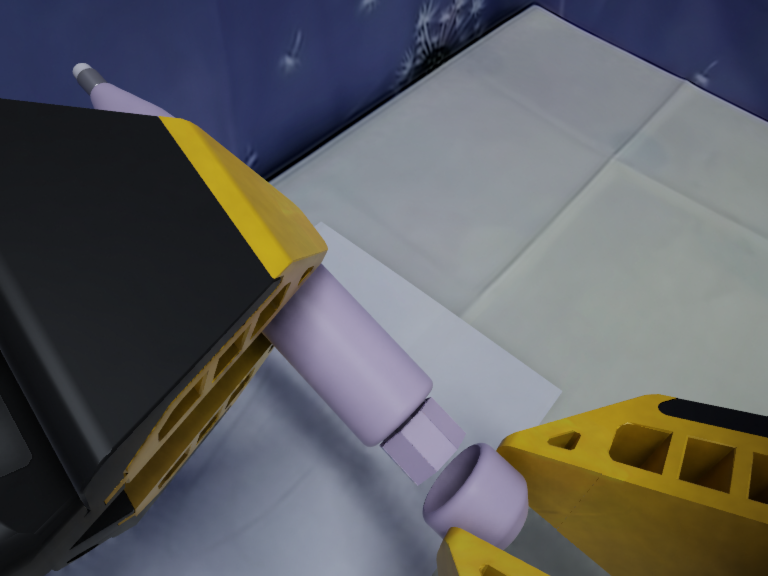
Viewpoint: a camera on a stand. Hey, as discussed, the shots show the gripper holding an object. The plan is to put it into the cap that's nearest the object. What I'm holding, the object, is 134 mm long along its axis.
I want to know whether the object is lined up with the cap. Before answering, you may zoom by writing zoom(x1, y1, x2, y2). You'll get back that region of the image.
zoom(190, 276, 490, 576)
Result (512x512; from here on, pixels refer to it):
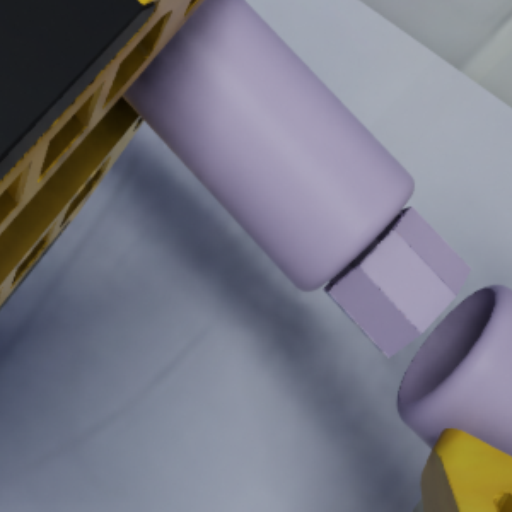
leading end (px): (425, 311)
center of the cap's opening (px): (447, 344)
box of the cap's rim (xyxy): [399, 288, 496, 404]
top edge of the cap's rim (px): (493, 288)
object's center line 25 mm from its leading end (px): (297, 173)
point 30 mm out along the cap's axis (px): (276, 184)
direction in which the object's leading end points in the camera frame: [0.69, 0.72, -0.12]
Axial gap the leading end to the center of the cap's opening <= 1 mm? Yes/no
no
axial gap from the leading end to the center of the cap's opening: 4 mm
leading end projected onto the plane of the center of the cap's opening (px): (447, 331)
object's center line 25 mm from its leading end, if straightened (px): (288, 183)
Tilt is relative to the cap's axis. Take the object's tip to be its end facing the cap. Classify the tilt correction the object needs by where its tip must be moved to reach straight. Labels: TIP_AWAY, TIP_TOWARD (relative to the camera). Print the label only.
TIP_AWAY
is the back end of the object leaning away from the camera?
yes
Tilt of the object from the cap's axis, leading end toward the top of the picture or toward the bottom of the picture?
down
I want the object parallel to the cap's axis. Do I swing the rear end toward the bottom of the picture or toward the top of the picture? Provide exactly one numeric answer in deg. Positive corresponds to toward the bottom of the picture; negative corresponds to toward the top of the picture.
4
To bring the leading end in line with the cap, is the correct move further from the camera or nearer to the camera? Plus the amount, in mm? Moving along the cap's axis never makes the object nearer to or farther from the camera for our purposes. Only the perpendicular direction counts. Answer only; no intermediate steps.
4 mm nearer
